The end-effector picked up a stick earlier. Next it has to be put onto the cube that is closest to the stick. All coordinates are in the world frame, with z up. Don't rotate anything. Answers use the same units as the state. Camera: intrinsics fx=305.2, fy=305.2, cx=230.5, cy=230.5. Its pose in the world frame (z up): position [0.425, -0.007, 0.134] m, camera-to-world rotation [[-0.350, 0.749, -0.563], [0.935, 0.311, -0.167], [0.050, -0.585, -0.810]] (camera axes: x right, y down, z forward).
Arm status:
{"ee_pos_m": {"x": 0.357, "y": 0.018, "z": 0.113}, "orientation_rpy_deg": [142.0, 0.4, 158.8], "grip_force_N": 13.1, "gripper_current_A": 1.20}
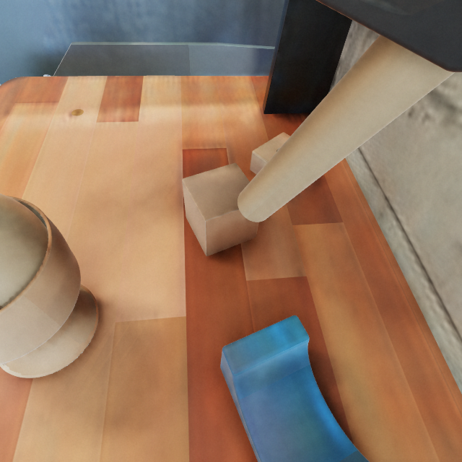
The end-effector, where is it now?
{"x": 0.357, "y": 0.018, "z": 0.113}

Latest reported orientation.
[142.0, 0.4, 158.8]

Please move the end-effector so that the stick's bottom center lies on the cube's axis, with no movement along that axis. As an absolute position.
{"x": 0.348, "y": 0.000, "z": 0.113}

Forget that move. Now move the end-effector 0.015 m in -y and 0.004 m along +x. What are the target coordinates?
{"x": 0.361, "y": 0.003, "z": 0.113}
